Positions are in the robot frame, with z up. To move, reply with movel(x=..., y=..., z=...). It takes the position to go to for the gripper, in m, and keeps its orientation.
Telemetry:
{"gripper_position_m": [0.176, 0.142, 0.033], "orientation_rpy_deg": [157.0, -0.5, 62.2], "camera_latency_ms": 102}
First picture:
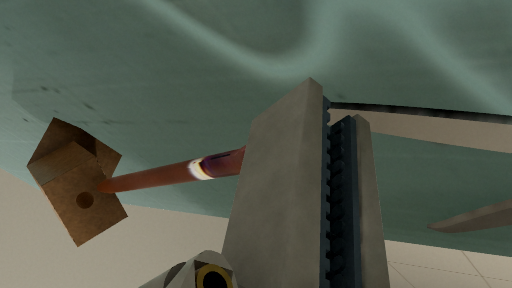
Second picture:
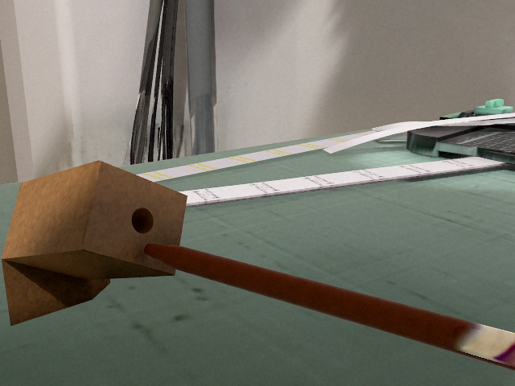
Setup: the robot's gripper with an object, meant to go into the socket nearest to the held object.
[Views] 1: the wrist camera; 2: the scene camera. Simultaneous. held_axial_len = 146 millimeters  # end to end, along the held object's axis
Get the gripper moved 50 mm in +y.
movel(x=0.176, y=0.192, z=0.033)

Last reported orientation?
[157.0, -0.5, 62.2]
